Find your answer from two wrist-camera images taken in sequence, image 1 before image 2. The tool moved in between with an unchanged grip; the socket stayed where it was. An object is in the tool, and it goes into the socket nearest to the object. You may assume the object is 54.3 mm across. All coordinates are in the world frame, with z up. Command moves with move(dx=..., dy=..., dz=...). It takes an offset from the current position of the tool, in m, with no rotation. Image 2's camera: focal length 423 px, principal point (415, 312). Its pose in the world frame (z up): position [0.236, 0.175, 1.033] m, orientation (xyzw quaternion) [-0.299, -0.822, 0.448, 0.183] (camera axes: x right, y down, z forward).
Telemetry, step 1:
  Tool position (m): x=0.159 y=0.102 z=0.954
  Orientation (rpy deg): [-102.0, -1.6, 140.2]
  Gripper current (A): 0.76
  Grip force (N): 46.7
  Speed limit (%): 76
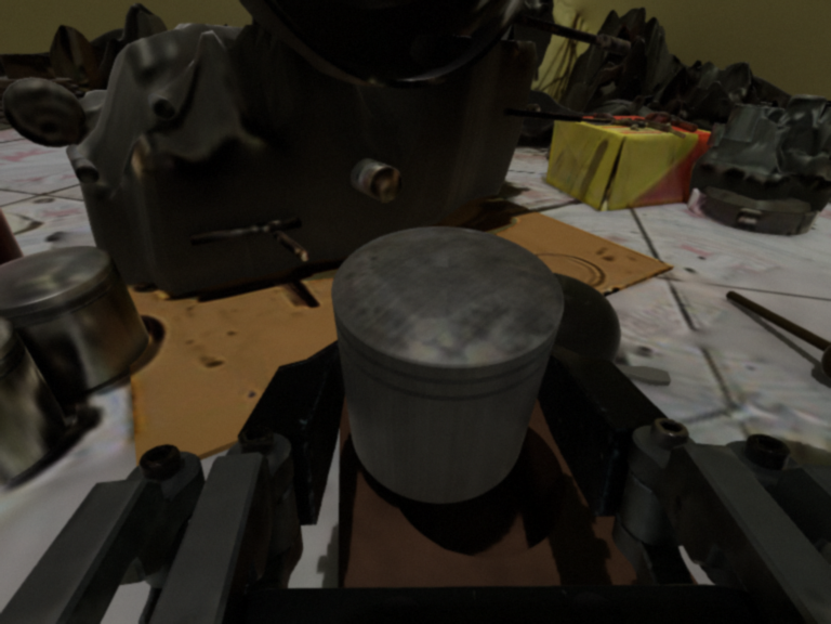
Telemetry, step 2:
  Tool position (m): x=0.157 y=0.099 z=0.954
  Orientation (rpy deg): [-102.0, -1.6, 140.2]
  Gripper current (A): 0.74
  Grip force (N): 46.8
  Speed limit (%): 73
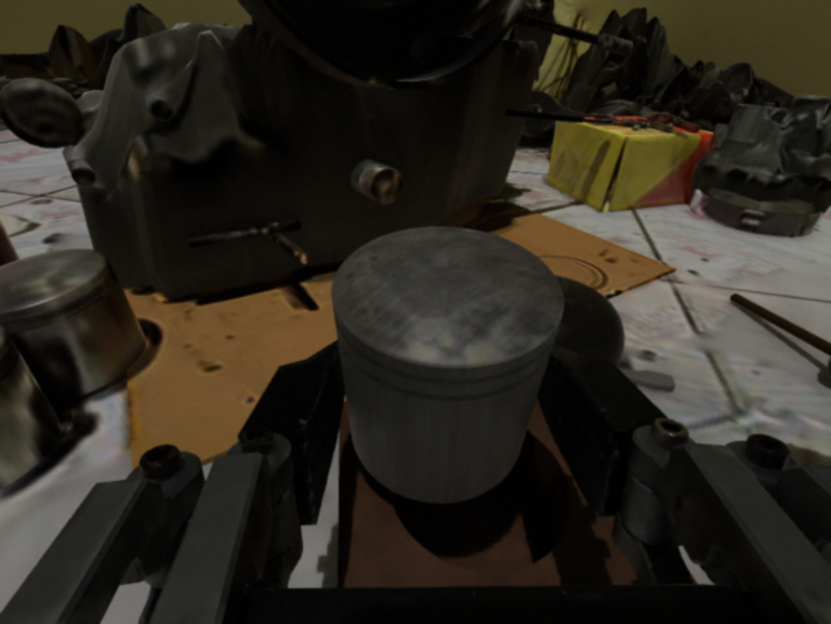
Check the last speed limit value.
73%
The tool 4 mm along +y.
move(dx=0.000, dy=0.004, dz=0.000)
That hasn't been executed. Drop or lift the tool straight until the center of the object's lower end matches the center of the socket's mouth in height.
move(dx=0.000, dy=0.000, dz=-0.012)
